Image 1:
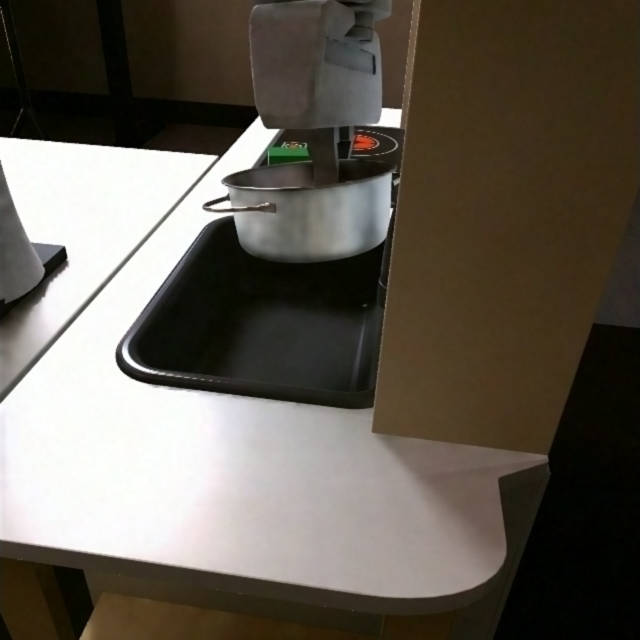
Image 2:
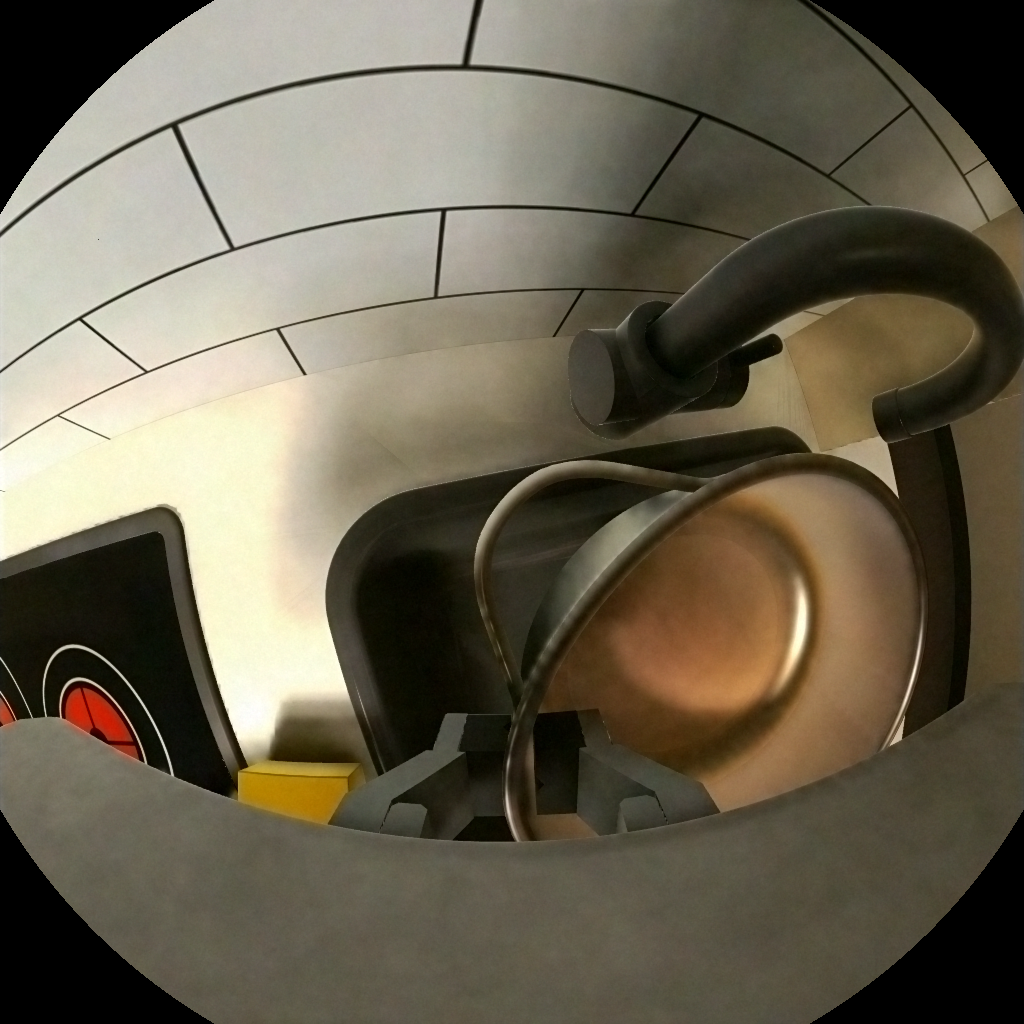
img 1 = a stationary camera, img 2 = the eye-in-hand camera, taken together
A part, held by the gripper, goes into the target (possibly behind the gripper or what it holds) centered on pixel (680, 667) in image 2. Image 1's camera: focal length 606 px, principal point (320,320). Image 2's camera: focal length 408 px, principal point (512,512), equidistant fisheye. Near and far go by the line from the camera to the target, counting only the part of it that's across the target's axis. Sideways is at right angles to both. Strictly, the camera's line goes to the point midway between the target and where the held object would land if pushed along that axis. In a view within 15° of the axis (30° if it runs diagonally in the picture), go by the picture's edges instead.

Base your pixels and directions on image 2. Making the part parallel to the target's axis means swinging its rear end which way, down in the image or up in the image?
up

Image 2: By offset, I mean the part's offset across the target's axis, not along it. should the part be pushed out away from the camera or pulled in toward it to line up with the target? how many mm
pushed out away from the camera, 22.0 mm

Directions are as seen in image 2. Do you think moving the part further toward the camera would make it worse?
Yes

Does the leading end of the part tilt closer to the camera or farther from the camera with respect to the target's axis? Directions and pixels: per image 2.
farther

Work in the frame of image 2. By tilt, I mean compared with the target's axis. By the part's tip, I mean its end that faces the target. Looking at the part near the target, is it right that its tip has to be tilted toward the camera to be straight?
Yes
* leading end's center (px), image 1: (315,245)
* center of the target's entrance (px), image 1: (287,284)
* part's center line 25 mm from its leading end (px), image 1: (312,211)
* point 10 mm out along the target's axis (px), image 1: (287,272)
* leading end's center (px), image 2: (684,653)
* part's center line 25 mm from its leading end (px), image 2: (722,687)
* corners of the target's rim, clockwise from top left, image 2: (333,534), (808,437), (839,710), (458,899)
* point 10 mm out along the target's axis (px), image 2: (695,673)
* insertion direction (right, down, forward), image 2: [-0.20, 0.10, 0.97]
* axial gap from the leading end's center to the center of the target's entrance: 26.4 mm
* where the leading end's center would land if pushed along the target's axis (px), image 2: (644,639)
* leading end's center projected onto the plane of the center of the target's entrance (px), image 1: (313,277)
